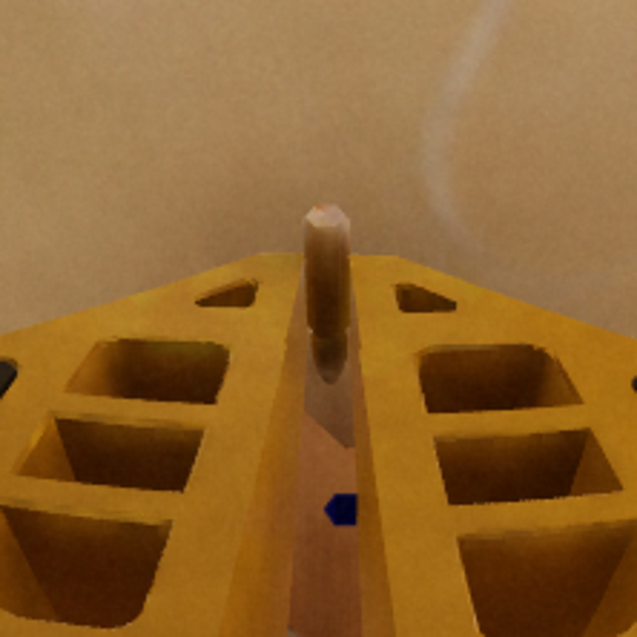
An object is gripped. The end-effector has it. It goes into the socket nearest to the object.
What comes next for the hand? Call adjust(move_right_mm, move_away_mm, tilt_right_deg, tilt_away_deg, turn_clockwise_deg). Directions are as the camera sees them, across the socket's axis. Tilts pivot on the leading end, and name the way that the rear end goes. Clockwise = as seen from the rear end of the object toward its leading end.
adjust(2.1, -3.0, 1, 1, 0)
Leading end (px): [330, 378]
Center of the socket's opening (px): [346, 509]
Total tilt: 1.7°
